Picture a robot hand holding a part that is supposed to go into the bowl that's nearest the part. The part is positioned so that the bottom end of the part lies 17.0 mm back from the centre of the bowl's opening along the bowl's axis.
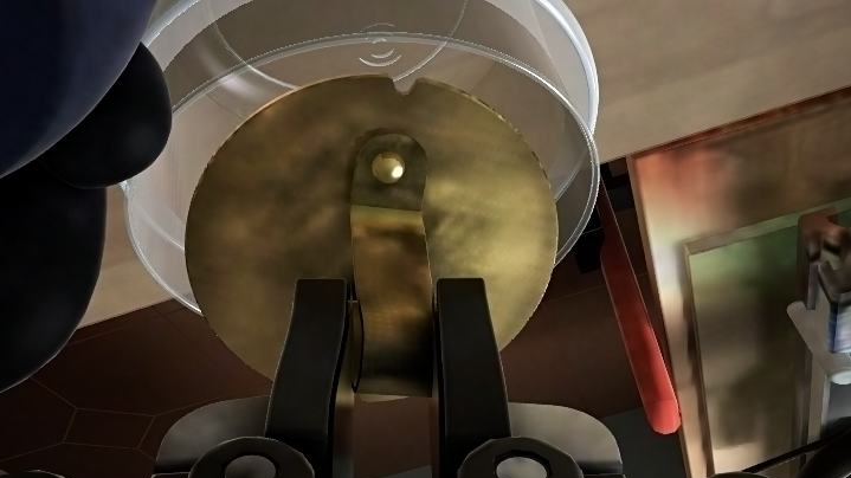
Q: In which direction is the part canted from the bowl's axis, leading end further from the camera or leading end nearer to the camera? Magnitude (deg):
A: further, 24 deg
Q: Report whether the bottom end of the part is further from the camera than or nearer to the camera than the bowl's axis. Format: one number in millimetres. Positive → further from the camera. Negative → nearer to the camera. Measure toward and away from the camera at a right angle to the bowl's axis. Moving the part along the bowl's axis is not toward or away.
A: -14
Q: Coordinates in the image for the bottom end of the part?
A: [375, 249]
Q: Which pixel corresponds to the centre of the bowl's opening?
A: [369, 221]
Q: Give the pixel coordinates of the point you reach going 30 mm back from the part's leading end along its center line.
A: [394, 356]
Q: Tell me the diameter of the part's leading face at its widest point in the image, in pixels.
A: 371 px
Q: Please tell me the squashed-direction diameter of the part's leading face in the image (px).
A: 322 px
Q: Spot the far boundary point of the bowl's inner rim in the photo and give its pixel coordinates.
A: [384, 339]
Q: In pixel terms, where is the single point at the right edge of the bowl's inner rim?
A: [592, 192]
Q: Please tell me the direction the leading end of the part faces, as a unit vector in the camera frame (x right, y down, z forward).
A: [-0.13, -0.48, 0.87]
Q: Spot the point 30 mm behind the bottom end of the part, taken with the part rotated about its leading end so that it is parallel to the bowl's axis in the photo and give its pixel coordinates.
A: [397, 416]
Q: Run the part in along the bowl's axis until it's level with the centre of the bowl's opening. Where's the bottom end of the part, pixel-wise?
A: [365, 171]
